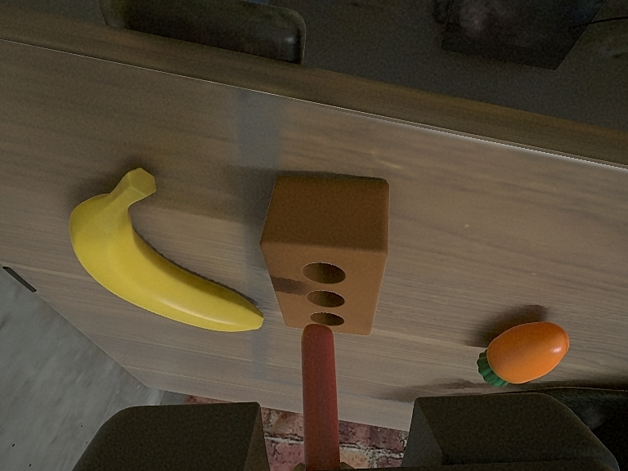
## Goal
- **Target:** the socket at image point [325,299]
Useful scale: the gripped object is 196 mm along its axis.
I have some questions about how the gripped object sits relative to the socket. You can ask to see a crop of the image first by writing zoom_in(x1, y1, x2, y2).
zoom_in(170, 221, 420, 471)
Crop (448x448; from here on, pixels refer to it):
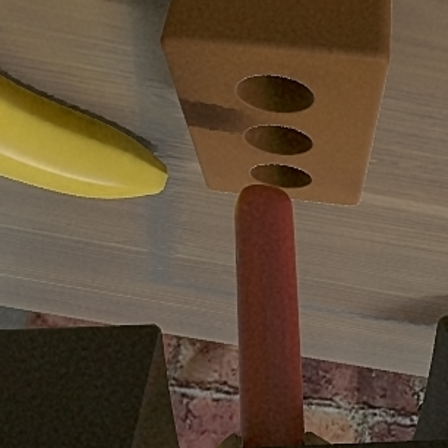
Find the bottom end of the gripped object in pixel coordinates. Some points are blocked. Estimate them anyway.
(262, 189)
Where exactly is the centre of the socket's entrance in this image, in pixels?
(277, 140)
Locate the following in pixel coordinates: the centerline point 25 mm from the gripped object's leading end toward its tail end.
(258, 286)
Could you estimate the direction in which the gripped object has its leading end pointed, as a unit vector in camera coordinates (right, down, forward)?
[0.04, -0.77, 0.63]
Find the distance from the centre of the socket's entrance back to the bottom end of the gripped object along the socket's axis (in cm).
1.88
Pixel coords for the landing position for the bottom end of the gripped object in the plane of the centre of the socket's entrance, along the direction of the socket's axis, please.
(271, 124)
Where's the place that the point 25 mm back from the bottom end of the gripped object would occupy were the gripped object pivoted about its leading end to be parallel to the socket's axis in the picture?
(249, 288)
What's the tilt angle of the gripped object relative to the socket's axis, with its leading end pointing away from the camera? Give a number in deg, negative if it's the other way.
5
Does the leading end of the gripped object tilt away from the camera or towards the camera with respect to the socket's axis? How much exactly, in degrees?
5° away
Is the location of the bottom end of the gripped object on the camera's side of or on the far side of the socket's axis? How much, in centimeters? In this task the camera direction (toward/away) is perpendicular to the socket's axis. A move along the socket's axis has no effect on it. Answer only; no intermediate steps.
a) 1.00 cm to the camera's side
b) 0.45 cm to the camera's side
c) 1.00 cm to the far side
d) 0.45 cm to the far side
a
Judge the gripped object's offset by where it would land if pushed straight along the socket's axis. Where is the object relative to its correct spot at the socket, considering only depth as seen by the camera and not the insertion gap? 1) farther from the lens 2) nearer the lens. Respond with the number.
2
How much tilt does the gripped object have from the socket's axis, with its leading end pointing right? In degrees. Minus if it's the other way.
-5
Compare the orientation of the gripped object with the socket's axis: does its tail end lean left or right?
Right
